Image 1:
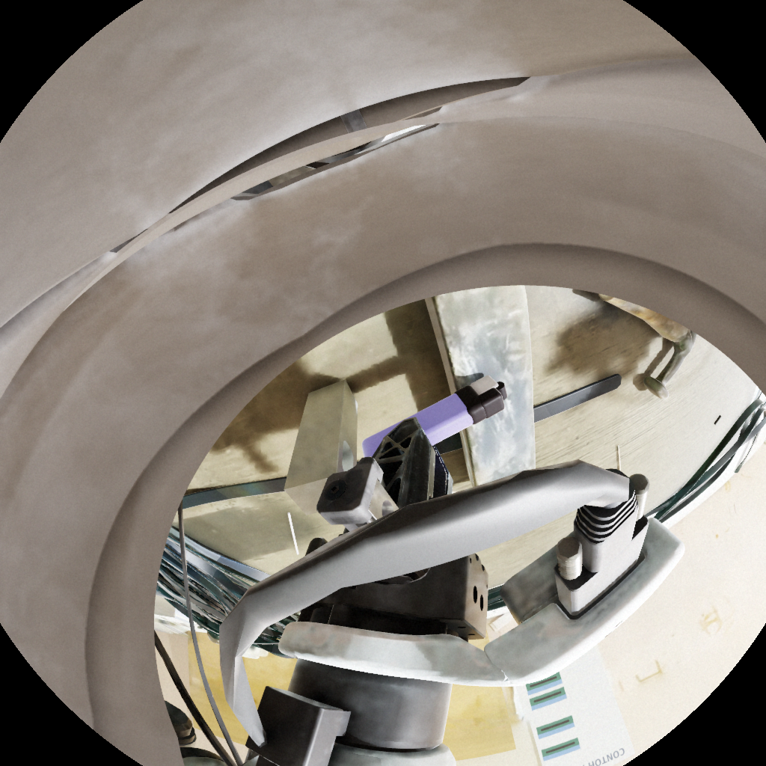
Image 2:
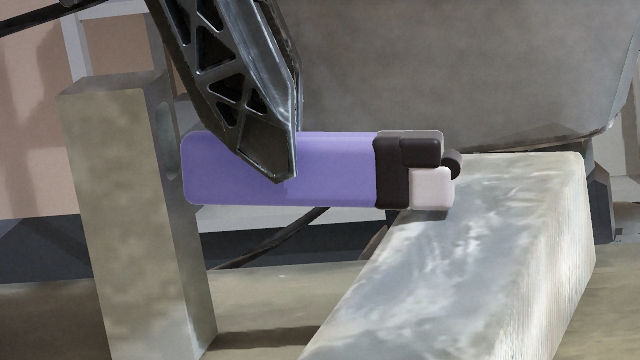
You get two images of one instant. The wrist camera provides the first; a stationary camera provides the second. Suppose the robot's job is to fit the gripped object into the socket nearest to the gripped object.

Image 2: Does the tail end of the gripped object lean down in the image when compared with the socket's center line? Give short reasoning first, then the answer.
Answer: Leading end at [183, 167]
50 mm back along its center line: [347, 169]
If it were straight, that would be at [343, 155]
The difference has a component of 14.7 px down in the image
At about 3.41 px/mm, that's 14.7 / 3.41 = 4.3 mm
Its tail end leans asin(4.3 / 50) = 5° that way, so its leading end points up in the image
Answer: Yes
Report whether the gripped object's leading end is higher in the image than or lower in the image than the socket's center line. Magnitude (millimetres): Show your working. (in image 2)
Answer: Leading end at [183, 167], socket at [167, 140]
Gap along the axis ≈ 6.6 mm
Pushed straight in, it lands at [163, 169]
Its miss has a component of 27.9 px down in the image
Scale that way ≈ 3.3 px/mm
Offset = 27.9 / 3.3 = 8.5 mm
Answer: Lower, 8.5 mm
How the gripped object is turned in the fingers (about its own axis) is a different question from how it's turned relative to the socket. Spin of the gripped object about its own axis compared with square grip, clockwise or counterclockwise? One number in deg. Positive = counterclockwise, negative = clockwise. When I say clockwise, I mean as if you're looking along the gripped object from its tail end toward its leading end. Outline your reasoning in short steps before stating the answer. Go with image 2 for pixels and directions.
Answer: Across its leading end, its midline runs from [181, 135] to [186, 199]
Square in the fingers, that would run from [181, 135] to [185, 199]
So it's rolled about 2° counterclockwise
Answer: 2
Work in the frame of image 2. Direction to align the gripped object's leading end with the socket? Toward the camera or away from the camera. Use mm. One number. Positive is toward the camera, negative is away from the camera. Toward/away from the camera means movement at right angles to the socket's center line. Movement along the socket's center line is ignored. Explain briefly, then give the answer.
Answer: Image 2: leading end at [183, 167], socket at [167, 140]
Image 1: leading end at [365, 457], socket at [348, 460]
Let g be the gap along the axis, d the offset away from image 2's camera, and s the offset downward in image 2
s ≈ 8.5 mm
In image 2 it looks 4.0 mm out along the axis: 0.92 g + 0.38 d = 4.0
In image 1 it looks 1.4 mm across the axis (down is positive): -0.92 d - 0.4 s = 1.4
Solving: g = 6.5 mm, d = -5.2 mm
Answer: -5.2
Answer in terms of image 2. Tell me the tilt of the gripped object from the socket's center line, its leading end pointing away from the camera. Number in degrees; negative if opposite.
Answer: -7
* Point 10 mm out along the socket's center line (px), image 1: [366, 454]
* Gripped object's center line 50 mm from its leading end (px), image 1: [449, 415]
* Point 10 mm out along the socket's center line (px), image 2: [198, 138]
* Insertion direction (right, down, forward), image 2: [-0.96, 0.07, 0.29]
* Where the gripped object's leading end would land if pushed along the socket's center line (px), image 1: [354, 461]
